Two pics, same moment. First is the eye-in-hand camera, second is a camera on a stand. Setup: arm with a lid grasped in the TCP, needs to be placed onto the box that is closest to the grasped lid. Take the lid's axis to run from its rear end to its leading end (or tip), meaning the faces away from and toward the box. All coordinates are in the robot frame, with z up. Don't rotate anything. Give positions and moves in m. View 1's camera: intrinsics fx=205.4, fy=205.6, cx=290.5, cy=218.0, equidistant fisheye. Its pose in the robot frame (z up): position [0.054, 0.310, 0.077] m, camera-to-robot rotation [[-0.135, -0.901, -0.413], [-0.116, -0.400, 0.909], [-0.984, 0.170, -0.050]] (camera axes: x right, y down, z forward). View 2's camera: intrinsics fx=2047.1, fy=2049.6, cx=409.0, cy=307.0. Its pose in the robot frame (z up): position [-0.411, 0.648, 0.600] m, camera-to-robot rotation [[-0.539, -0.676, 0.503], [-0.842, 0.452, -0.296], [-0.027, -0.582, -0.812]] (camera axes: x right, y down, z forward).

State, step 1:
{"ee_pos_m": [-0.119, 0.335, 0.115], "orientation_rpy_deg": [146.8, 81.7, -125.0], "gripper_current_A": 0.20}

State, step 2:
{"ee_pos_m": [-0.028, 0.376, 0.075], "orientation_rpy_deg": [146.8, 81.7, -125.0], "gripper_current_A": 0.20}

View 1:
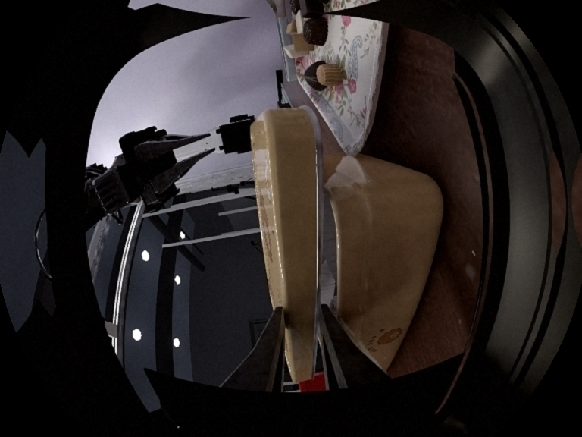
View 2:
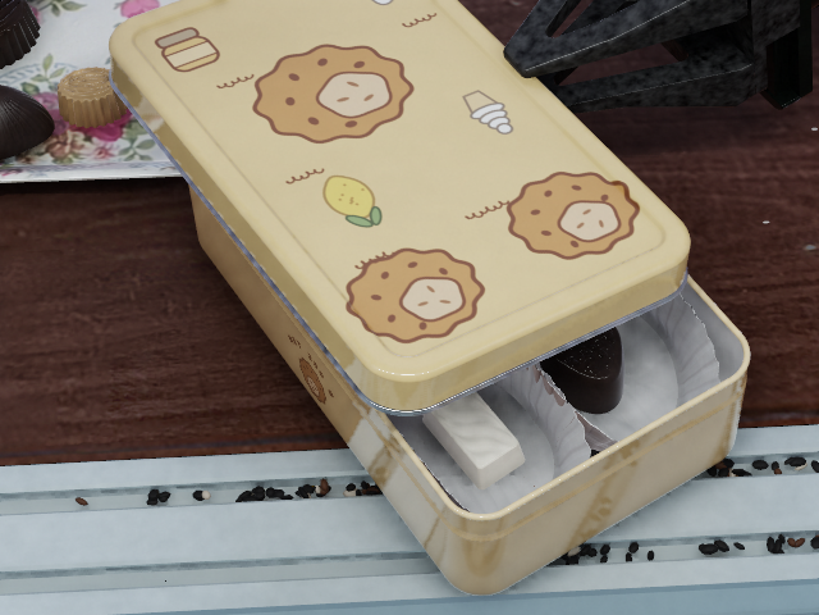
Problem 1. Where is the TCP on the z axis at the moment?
0.075 m
